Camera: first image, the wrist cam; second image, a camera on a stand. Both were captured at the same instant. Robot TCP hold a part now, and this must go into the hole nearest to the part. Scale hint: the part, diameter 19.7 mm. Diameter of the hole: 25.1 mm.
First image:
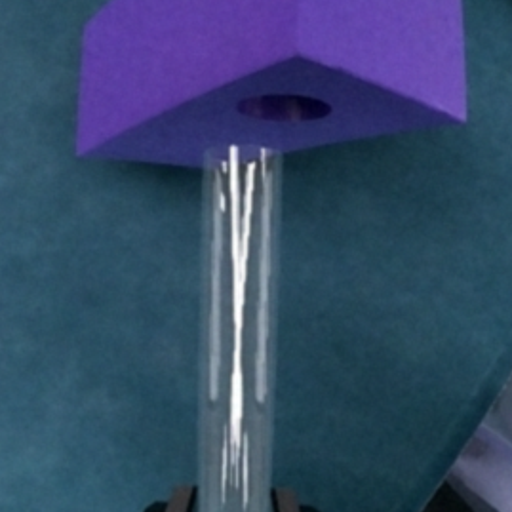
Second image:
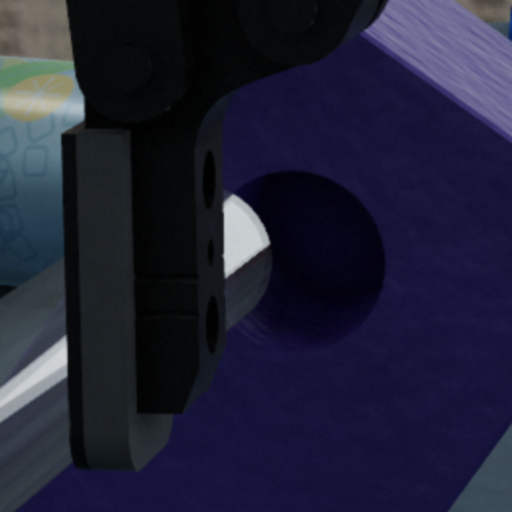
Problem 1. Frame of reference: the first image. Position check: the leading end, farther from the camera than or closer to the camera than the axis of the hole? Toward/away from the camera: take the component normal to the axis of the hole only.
Closer
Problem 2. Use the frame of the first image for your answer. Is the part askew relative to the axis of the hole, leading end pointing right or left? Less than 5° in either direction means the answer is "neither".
neither
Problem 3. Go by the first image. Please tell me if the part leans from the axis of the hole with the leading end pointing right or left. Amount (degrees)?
0°
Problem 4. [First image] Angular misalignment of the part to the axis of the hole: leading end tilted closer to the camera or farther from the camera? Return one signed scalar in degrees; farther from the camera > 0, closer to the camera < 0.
2
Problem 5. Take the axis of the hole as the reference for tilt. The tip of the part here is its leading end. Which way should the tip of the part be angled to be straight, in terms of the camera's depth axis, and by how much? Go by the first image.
Toward the camera, 2°
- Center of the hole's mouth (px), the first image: [283, 108]
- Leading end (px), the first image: [243, 153]
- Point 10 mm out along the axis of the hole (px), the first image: [283, 144]
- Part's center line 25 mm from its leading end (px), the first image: [240, 249]
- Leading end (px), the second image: [200, 257]
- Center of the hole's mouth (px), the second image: [294, 261]
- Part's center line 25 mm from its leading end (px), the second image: [158, 288]
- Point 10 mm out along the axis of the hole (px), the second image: [280, 275]
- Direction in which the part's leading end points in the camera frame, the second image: [0.20, -0.13, 0.97]
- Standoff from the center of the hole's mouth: 0.013 m
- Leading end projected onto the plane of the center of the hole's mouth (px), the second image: [220, 238]
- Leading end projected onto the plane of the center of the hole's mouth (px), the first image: [244, 103]
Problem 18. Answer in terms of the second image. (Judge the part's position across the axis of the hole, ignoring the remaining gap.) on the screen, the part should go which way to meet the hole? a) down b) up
a
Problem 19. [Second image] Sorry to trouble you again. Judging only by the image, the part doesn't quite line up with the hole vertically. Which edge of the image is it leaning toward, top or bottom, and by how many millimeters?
Top, 3 mm
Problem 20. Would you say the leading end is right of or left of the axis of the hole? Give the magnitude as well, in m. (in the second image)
0.010 m left
